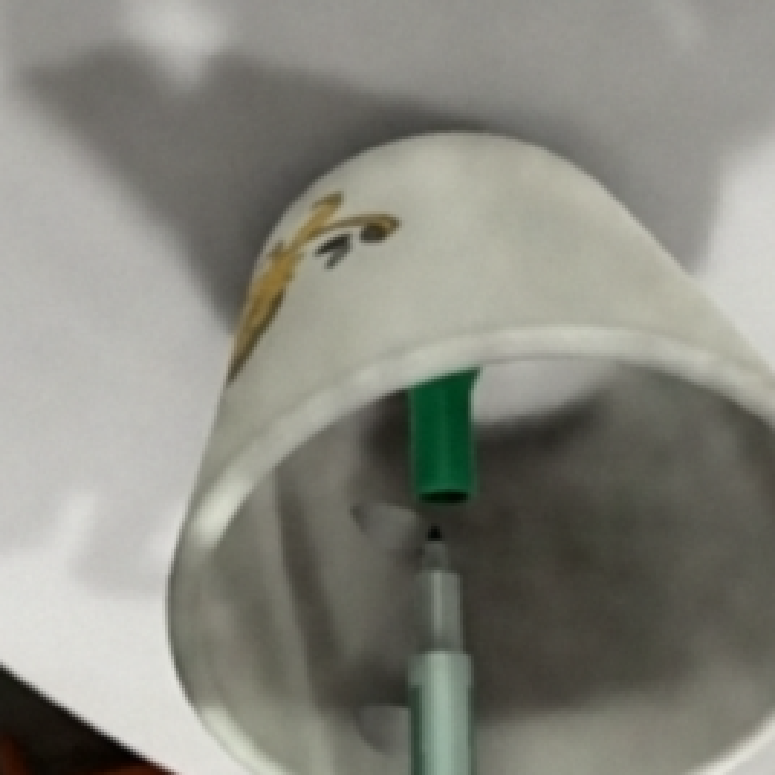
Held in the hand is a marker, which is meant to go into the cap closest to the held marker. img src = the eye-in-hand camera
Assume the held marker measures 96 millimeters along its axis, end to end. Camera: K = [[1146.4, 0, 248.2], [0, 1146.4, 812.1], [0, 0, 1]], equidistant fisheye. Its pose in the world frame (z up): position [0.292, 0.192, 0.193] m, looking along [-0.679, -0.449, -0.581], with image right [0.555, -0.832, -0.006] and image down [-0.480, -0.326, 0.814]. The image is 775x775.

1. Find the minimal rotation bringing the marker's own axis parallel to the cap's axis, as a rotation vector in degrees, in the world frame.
[1, -2, 0]
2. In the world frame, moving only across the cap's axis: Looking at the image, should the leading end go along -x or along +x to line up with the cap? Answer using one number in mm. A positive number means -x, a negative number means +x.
+0.8
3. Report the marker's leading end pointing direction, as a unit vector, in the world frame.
[0.42, 0.29, -0.86]
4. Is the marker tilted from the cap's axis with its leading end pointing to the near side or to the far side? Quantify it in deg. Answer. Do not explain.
far side, 2°
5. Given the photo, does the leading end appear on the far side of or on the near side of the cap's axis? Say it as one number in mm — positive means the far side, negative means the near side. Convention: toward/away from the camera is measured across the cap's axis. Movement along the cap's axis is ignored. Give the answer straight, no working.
-3.5
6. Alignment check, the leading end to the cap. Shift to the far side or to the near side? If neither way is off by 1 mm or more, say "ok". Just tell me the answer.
far side
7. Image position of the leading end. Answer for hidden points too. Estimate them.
[434, 526]
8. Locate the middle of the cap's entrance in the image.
[444, 497]
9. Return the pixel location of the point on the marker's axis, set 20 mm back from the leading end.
[439, 649]
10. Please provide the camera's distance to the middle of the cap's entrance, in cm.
18.8 cm
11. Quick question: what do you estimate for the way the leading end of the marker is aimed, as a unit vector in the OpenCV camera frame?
[0.00, -1.00, 0.08]
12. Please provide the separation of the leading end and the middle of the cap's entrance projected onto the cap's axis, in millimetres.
6.0 mm
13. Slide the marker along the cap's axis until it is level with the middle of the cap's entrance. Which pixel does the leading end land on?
[432, 490]
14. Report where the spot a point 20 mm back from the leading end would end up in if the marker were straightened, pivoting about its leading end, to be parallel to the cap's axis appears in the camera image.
[437, 650]
